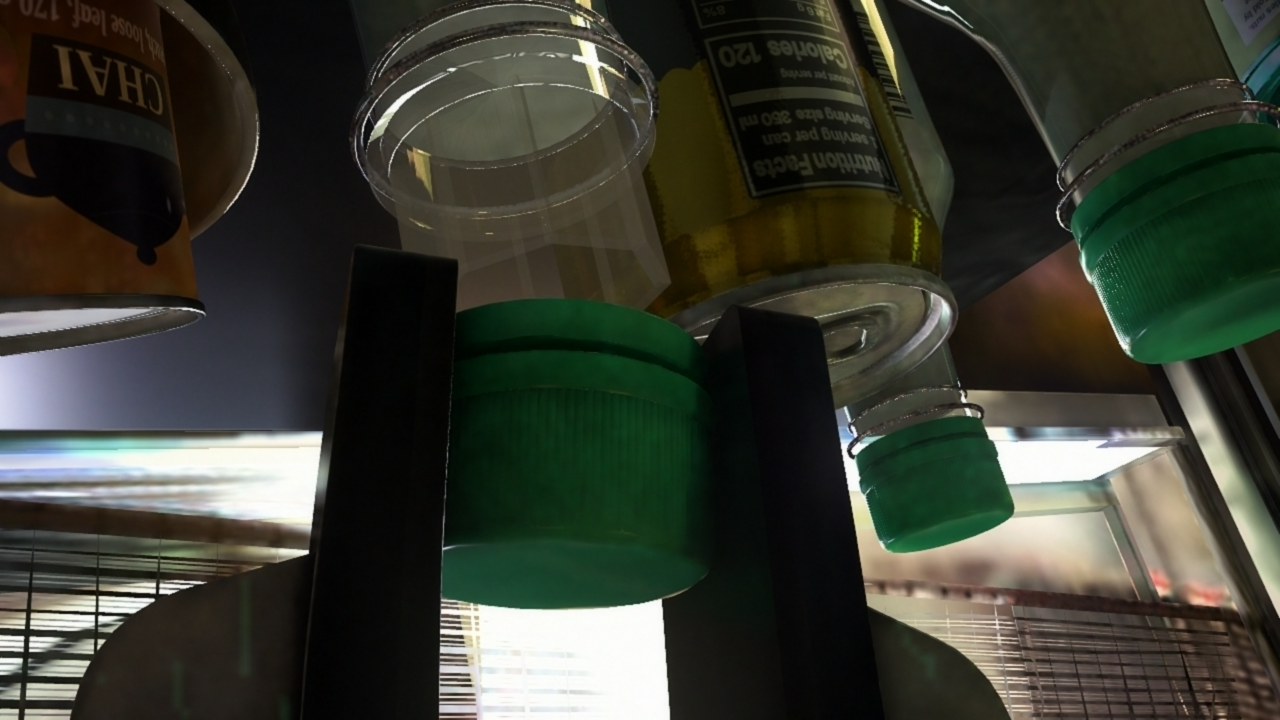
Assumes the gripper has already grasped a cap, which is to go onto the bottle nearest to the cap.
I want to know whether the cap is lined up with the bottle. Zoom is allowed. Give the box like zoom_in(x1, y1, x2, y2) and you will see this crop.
zoom_in(250, 120, 760, 630)
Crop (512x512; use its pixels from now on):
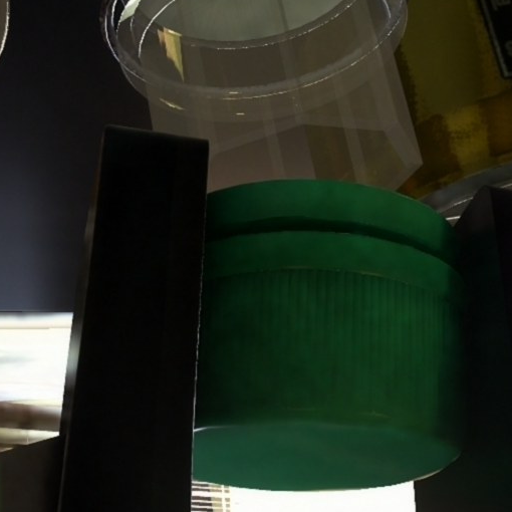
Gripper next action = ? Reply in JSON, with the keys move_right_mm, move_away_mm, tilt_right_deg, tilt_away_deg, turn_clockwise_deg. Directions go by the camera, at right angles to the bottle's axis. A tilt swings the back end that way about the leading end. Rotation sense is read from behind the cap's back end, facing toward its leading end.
{"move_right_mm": 0.1, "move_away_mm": -5.5, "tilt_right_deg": 12, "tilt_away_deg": 2, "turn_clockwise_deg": 0}
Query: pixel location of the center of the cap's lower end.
[310, 246]
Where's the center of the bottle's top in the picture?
[296, 181]
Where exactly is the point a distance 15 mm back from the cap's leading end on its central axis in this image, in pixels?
[305, 421]
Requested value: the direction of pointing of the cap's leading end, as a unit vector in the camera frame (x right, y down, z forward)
[-0.01, -0.91, 0.42]
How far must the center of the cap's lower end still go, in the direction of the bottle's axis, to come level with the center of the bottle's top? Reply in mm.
3 mm
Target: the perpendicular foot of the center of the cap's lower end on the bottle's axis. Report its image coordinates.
[305, 219]
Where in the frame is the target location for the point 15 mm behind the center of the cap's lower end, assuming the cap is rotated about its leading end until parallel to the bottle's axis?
[347, 417]
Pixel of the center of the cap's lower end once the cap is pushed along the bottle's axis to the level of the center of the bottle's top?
[302, 210]
